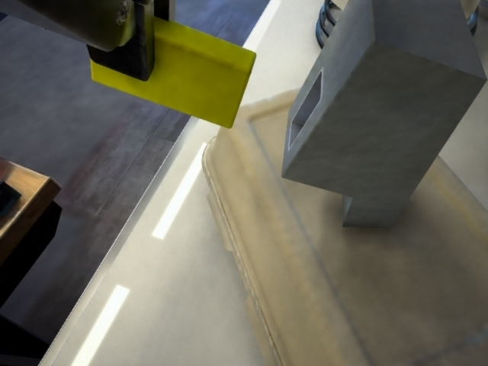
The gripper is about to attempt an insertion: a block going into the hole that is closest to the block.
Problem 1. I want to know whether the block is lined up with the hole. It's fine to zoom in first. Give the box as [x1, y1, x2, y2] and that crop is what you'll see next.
[100, 30, 370, 300]
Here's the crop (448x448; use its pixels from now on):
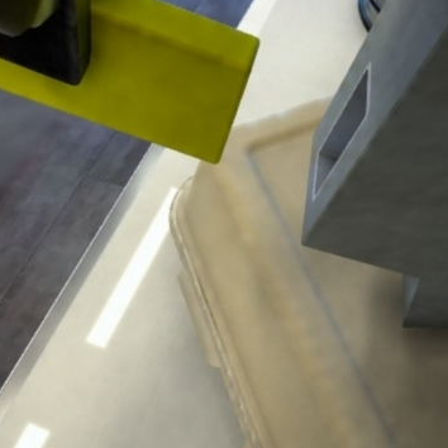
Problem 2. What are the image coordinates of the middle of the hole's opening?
(339, 136)
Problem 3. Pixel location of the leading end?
(239, 105)
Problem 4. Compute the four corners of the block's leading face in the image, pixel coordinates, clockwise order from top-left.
(262, 36), (251, 69), (217, 167), (228, 133)
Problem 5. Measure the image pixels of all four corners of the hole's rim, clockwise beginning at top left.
(368, 66), (366, 115), (314, 198), (318, 152)
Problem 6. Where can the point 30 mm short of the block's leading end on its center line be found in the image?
(116, 60)
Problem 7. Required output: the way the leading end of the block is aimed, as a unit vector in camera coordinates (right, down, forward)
[0.94, 0.32, 0.10]
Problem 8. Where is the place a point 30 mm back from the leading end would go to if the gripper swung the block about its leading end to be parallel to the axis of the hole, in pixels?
(113, 66)
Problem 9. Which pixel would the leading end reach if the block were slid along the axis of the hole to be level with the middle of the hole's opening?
(343, 137)
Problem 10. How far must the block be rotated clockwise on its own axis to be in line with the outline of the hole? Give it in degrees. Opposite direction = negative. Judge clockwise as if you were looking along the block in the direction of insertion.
7
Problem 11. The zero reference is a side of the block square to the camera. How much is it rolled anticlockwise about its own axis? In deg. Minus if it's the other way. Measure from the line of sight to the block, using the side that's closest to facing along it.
-36
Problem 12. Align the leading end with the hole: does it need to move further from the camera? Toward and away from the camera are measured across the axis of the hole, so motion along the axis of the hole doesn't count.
Yes
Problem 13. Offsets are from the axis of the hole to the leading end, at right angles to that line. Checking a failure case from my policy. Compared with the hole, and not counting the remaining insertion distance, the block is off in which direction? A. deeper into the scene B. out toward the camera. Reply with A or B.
B
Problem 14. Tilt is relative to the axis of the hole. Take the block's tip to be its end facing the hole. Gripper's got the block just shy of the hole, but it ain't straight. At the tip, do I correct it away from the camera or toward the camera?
Away
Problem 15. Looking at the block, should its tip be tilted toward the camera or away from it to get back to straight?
away
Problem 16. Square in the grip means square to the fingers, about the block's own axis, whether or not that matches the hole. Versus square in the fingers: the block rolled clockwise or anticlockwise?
Anticlockwise
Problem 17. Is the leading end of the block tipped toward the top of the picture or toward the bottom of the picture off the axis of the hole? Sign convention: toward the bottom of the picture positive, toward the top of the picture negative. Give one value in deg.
3
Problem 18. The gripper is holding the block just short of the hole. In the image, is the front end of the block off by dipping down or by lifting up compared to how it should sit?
down
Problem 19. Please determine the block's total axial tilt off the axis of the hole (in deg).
4 degrees
